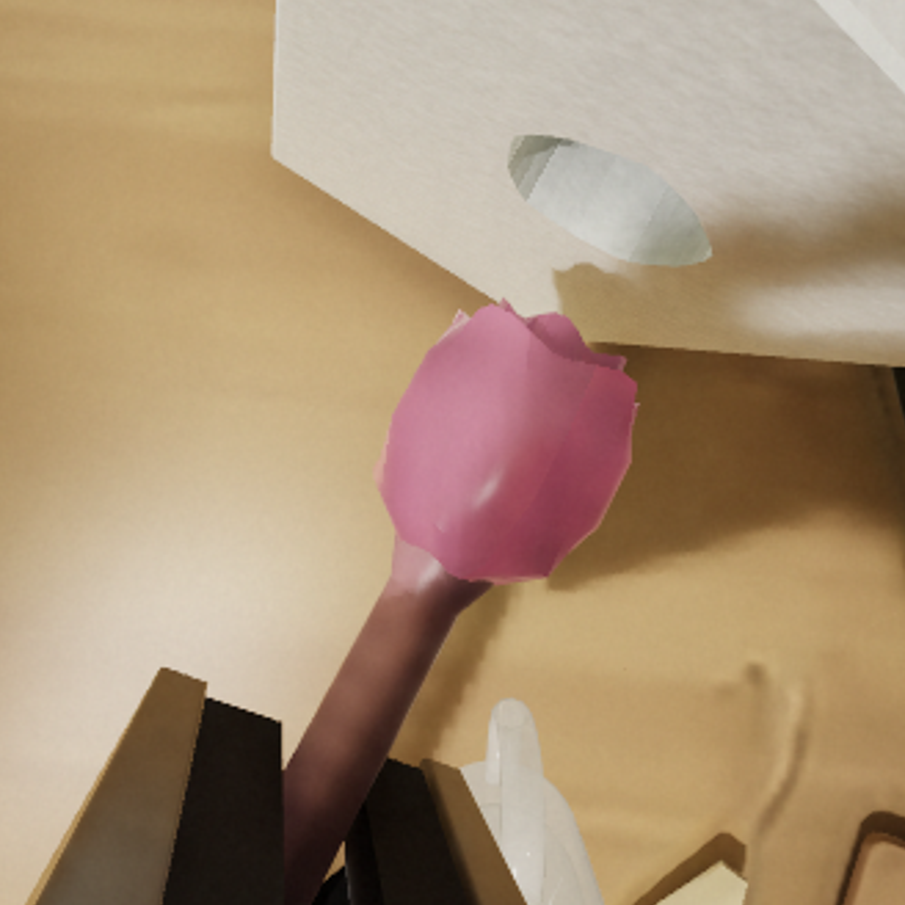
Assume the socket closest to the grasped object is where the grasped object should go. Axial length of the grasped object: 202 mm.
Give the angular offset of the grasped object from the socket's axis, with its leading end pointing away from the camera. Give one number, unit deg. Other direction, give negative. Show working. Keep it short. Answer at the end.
If it were straight, the grasped object would be seen about 78° from end-on
It's seen about 79° from end-on
Its back end leans 79 - 78 = 1° farther from the camera, so its leading end points closer to the camera
Answer: -1
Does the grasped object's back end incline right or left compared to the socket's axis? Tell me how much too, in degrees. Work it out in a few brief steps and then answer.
Leading end at (563, 331)
30 mm back along its center line: (401, 637)
If it were straight, that would be at (399, 637)
The difference has a component of 2.3 px right
At about 11.82 px/mm, that's 2.3 / 11.82 = 0.2 mm
Its back end leans asin(0.2 / 30) = 0° that way
Answer: 0°
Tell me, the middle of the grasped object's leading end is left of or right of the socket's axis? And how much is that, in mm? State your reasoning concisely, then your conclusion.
Leading end at (563, 331), socket at (602, 207)
Gap along the axis ≈ 12.2 mm
Pushed straight in, it lands at (623, 220)
Its miss has a component of 23.8 px right
Scale that way ≈ 10.65 px/mm
Offset = 23.8 / 10.65 = 2.2 mm
Answer: 2.2 mm right
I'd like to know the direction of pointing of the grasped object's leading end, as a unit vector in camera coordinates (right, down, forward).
[0.47, -0.87, 0.13]
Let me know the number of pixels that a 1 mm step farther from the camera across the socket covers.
4.3
